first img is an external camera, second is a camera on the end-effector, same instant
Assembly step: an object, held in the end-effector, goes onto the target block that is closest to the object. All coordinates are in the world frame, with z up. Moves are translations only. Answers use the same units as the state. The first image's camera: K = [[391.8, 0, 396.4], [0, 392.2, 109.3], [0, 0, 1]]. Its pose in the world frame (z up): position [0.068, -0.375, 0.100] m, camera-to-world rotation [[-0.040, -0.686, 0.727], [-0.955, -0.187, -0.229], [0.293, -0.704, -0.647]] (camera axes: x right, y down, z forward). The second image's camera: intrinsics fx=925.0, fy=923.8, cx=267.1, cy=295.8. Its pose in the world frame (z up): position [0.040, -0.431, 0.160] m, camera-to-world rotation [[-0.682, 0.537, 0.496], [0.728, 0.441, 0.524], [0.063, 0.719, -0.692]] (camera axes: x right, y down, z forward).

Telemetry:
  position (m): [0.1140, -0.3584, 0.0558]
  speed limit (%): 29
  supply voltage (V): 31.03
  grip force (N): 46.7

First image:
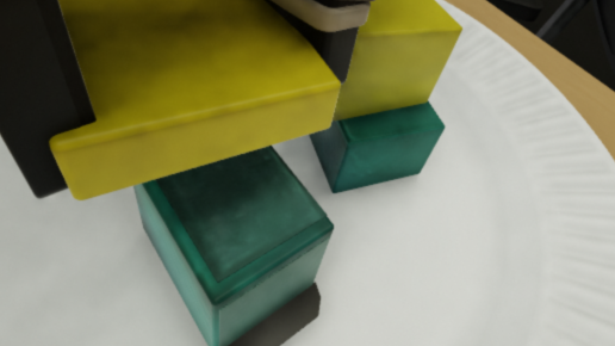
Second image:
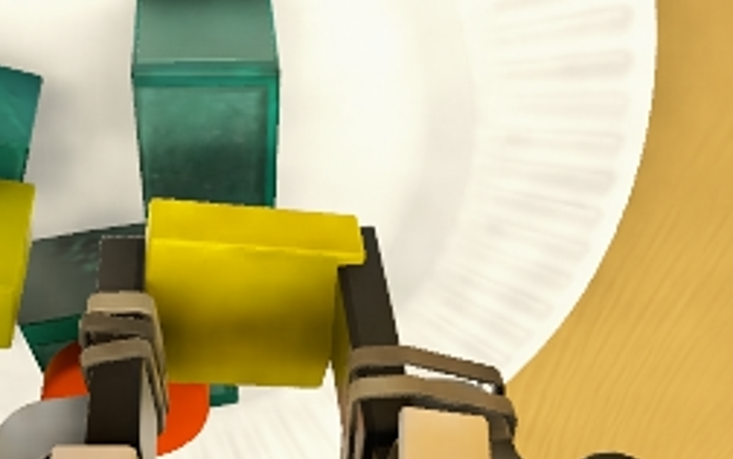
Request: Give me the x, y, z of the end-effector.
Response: [0.1140, -0.3584, 0.0558]
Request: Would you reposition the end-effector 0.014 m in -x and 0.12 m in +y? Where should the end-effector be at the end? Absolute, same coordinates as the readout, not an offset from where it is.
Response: [0.1000, -0.2384, 0.0558]
